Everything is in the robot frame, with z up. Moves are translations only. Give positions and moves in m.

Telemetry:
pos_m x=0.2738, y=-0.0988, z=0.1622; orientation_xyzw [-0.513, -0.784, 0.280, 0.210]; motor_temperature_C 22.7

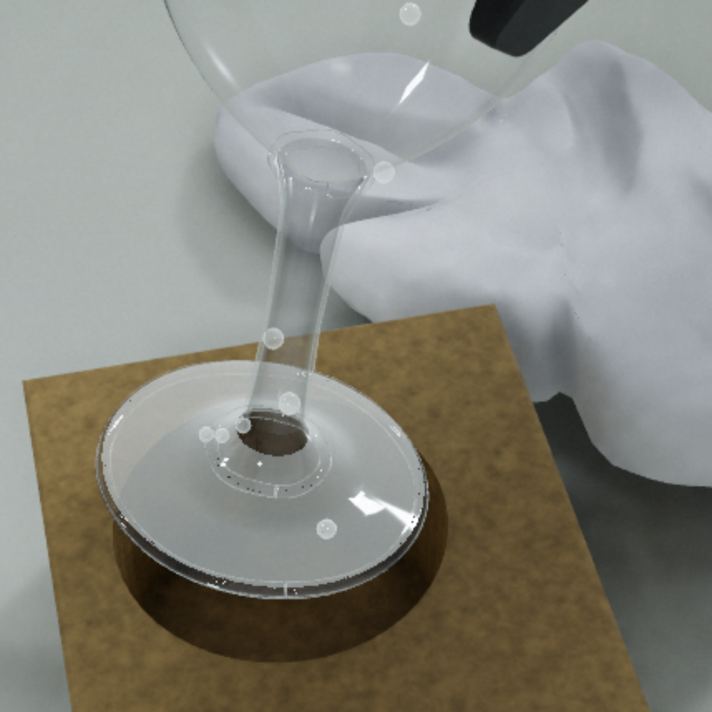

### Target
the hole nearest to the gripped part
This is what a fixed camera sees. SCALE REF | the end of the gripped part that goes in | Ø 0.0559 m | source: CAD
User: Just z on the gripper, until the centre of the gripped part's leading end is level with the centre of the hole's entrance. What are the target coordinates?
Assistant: x=0.2738, y=-0.0988, z=0.1532

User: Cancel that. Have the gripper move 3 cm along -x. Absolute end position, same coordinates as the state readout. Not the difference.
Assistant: x=0.2438, y=-0.0988, z=0.1622
